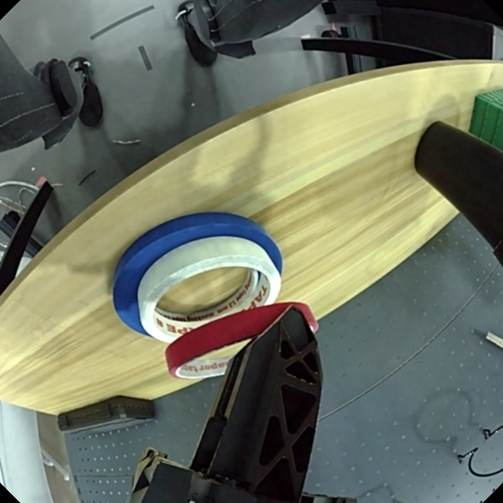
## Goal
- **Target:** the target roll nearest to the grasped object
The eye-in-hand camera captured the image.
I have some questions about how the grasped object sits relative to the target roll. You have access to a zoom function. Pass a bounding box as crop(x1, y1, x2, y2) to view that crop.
crop(90, 170, 380, 460)
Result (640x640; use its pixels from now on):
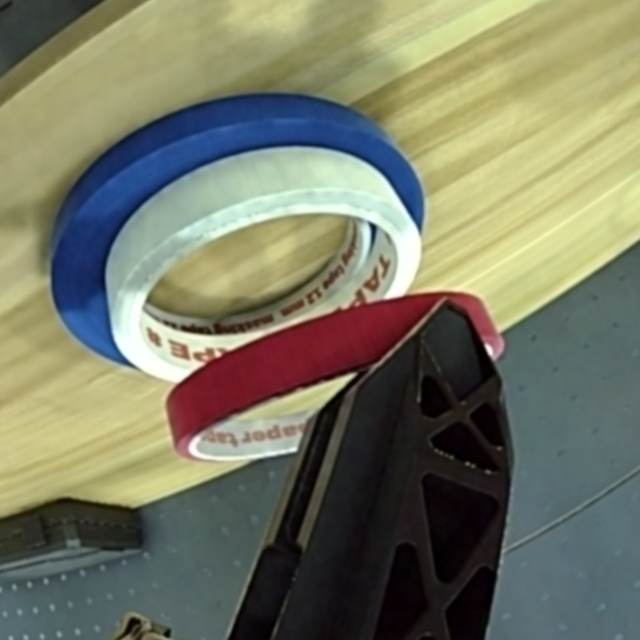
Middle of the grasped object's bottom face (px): (330, 373)
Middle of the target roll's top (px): (278, 310)
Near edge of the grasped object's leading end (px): (310, 316)
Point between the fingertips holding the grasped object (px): (436, 313)
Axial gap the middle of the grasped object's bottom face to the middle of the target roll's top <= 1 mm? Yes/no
No
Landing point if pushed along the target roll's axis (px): (300, 302)
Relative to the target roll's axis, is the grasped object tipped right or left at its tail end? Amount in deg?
Left, 4 degrees
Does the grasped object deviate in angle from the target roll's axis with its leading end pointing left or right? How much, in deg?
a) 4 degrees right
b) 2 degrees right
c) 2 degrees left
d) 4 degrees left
a
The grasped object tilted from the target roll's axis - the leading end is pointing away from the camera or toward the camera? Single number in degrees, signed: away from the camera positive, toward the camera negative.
-7
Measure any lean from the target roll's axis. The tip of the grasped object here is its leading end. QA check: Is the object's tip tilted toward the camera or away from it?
The tip is tilted 7° toward the camera.
